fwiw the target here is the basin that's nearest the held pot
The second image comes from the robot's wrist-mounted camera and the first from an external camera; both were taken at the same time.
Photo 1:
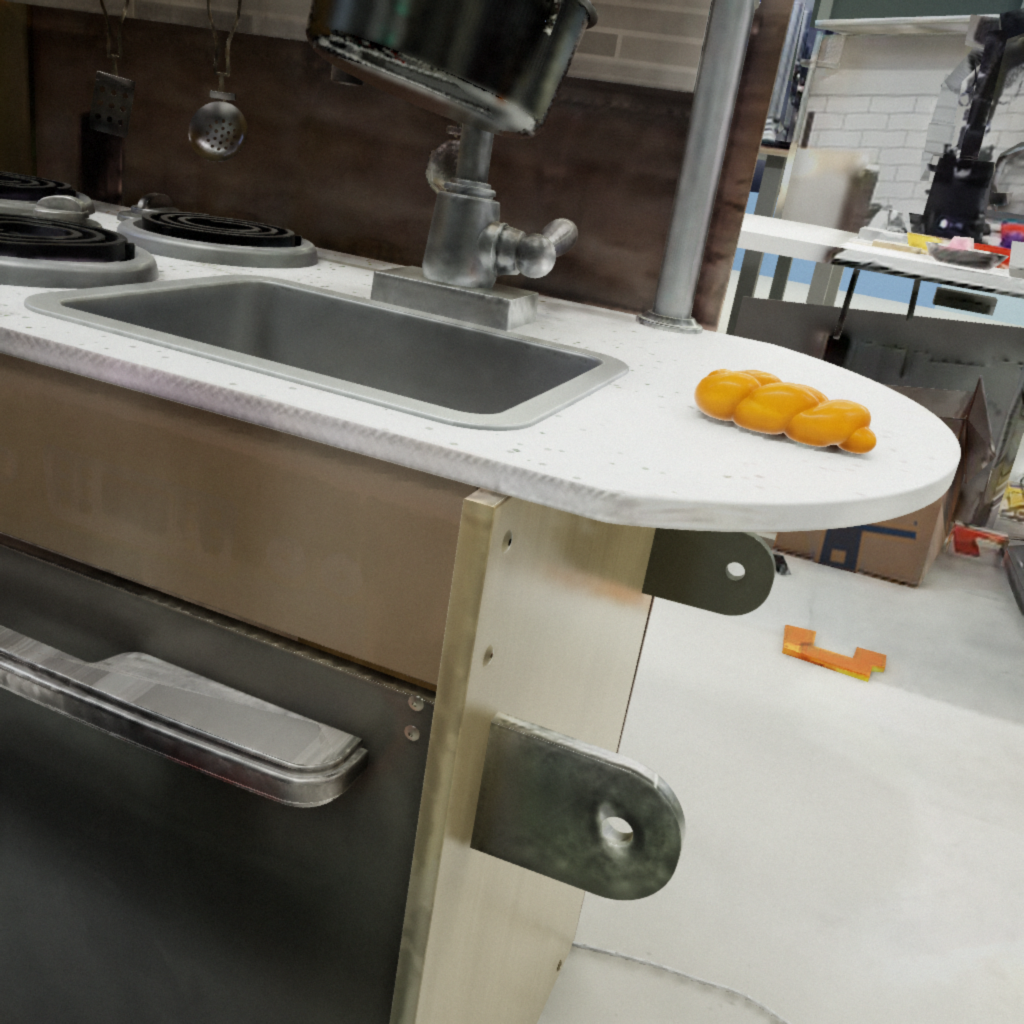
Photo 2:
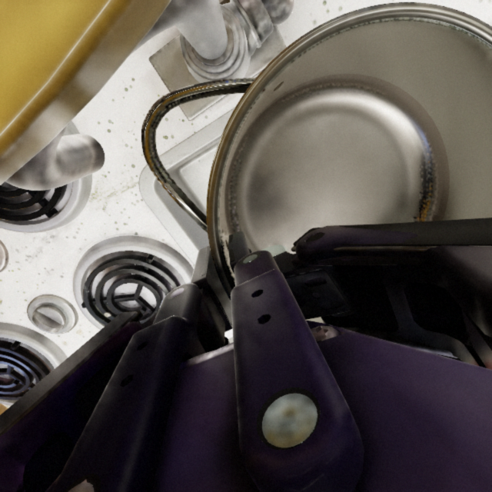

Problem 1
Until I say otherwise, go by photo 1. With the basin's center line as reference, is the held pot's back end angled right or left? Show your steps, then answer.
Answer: Leading end at x=421, y=99
30 mm back along its center line: x=442, y=34
If it were straight, that would be at x=429, y=29
The difference has a component of 14.2 px right
At about 2.17 px/mm, that's 14.2 / 2.17 = 6.5 mm
Its back end leans asin(6.5 / 30) = 13° that way, so its leading end points left
Answer: Right
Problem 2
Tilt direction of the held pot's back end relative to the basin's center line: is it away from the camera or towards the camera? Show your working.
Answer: If it were straight, the held pot would be seen about 91° from end-on
It's seen about 95° from end-on
Its back end leans 95 - 91 = 4° away from the camera, so its leading end points towards the camera
Answer: Away
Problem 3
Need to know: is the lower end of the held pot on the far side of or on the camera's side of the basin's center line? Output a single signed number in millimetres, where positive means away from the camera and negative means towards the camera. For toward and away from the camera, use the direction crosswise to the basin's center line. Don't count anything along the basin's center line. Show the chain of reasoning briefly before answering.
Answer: Photo 1: leading end at x=421, y=99, basin at x=348, y=332
Photo 2: leading end at x=328, y=198, basin at x=296, y=193
Let g be the gap along the axis, d the offset away from photo 1's camera, and s the offset to the right in photo 1
s ≈ 24.2 mm
In photo 1 it looks 112.9 mm out along the axis: 0.98 g + 0.21 d - 0.01 s = 112.9
In photo 2 it looks 12.1 mm out along the axis: 0.34 g - 0.85 d - 0.41 s = 12.1
Solving: g = 111.4 mm, d = 18.7 mm
Answer: 18.7
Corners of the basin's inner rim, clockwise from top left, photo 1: x=43, y=300, x=258, y=277, x=611, y=359, x=488, y=418
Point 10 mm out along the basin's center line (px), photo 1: x=350, y=312
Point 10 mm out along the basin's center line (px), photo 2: x=298, y=196
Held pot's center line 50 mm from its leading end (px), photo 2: x=373, y=209
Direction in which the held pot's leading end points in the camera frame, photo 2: [-0.08, -0.24, 0.97]
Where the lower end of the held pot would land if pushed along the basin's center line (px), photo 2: x=294, y=160
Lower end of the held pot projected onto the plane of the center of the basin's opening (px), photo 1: x=396, y=330
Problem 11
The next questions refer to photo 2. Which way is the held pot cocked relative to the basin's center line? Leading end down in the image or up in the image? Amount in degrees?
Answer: Down, 13°
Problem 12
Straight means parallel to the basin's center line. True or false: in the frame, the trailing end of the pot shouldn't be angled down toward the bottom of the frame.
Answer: False
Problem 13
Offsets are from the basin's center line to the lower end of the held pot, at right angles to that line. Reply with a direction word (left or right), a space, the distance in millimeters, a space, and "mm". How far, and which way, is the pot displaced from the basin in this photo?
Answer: left 4.3 mm
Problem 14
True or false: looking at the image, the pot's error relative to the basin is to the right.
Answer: False
